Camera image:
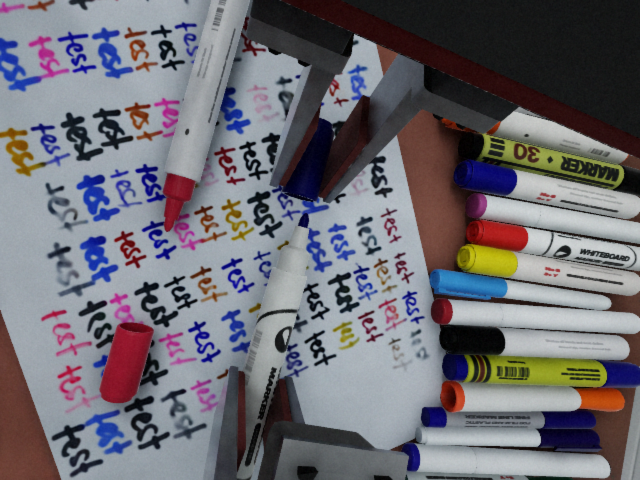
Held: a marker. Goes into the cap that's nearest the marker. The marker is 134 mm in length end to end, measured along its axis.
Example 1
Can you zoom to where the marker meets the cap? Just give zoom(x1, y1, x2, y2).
zoom(240, 160, 370, 290)
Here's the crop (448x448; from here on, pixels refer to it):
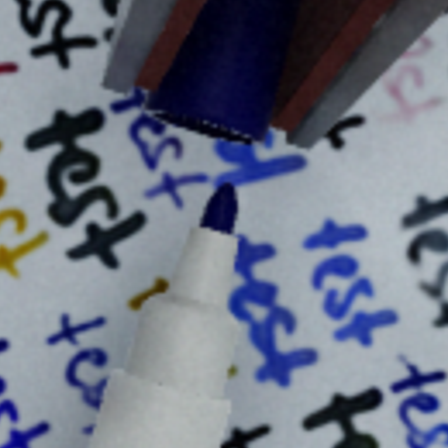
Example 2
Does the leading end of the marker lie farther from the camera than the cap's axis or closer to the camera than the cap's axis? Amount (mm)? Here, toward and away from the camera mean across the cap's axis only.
Hard to tell from this view: probably between 16.0 mm closer and 1.0 mm farther. I'd look again from closer, or from another side.
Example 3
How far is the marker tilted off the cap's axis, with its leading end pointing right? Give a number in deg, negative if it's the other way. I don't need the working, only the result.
+0.7
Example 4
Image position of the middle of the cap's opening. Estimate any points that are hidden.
(202, 128)
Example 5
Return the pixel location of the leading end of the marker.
(229, 181)
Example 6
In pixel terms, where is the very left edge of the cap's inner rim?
(151, 114)
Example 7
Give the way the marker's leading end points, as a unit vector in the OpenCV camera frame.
[0.27, -0.96, 0.05]
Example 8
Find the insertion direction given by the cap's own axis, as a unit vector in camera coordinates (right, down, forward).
[0.26, -0.97, 0.02]
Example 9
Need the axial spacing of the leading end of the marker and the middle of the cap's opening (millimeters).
5.8 mm
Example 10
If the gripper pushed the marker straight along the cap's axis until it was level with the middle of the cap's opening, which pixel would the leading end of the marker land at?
(241, 137)
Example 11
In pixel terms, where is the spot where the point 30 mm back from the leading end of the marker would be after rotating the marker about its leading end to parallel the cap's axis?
(167, 409)
